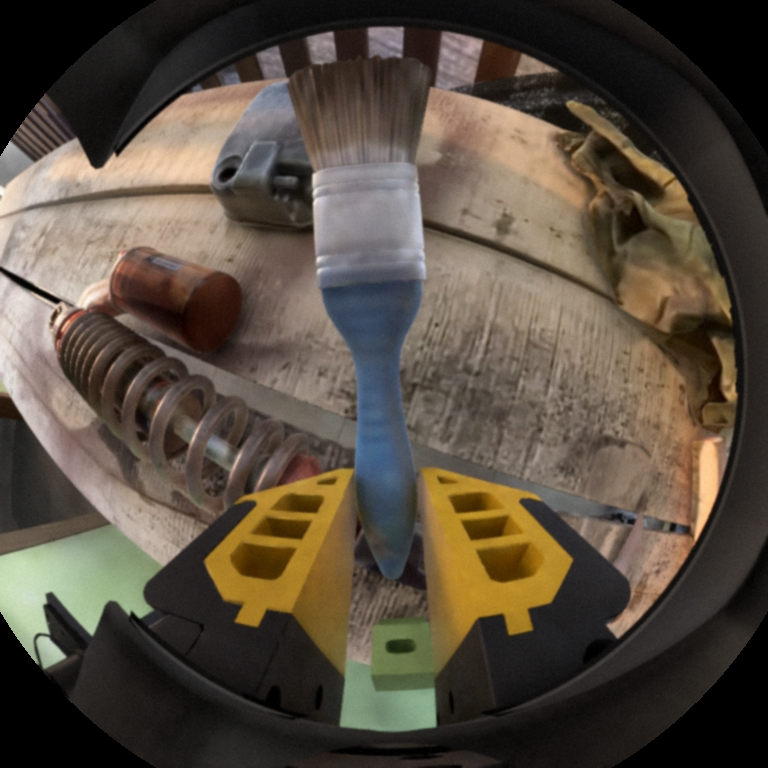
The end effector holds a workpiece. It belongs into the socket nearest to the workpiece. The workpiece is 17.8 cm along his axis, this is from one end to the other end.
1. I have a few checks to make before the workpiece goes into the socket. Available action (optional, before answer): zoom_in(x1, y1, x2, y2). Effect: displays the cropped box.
zoom_in(270, 510, 480, 720)
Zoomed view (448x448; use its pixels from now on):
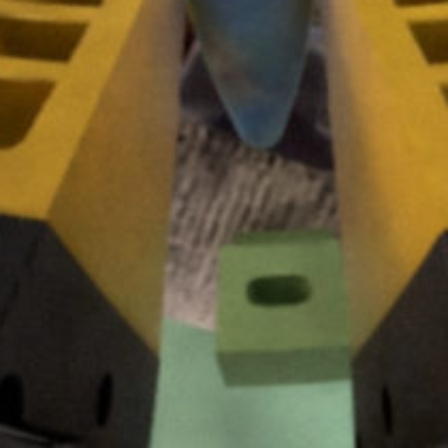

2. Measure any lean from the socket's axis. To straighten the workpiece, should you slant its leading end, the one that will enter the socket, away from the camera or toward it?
toward

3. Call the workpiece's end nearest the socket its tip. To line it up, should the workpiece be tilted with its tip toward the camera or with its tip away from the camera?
Tilt it 3° with its tip toward the camera.

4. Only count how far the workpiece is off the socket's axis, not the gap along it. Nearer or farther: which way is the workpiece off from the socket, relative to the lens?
Farther

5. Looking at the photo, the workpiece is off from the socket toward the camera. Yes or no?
No
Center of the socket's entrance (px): (279, 290)
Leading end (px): (262, 143)
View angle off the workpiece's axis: 40°
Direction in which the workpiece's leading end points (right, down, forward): [0.06, 0.97, 0.24]
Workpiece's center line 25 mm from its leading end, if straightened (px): (251, 40)
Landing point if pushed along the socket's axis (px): (275, 262)
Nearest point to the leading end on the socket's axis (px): (266, 175)
